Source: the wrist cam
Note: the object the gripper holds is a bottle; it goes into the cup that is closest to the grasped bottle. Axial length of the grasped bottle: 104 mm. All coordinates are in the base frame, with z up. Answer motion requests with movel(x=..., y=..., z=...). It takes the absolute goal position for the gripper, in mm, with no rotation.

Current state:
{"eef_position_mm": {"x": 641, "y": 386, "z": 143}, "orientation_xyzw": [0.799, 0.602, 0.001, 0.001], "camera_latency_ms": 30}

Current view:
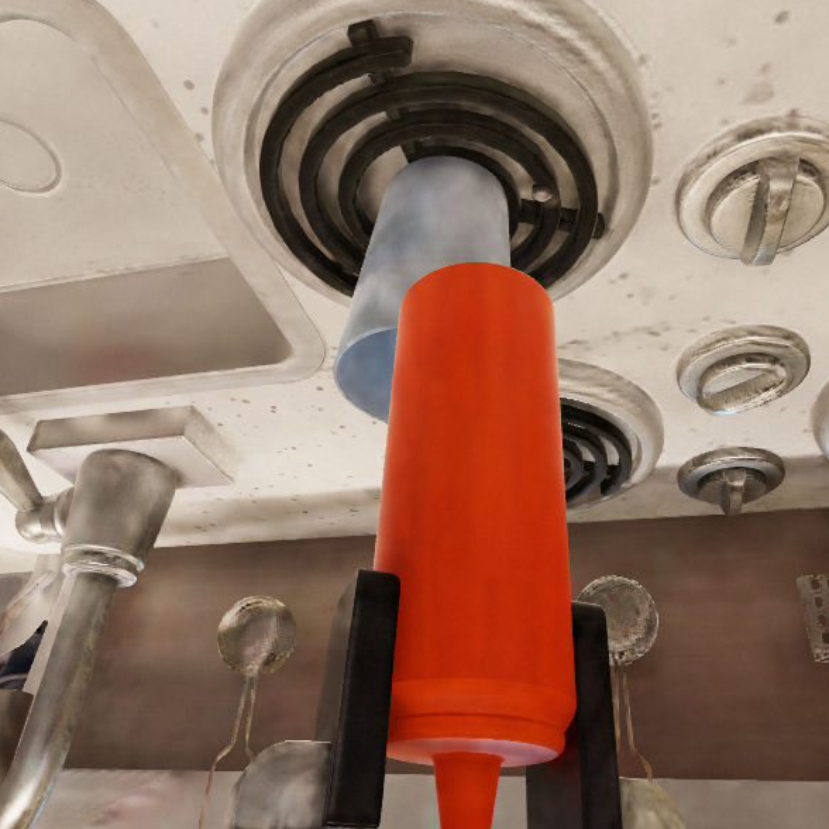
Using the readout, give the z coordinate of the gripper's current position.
143 mm
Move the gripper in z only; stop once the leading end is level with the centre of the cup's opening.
movel(x=641, y=386, z=138)
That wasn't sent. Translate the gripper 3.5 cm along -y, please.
movel(x=641, y=351, z=143)
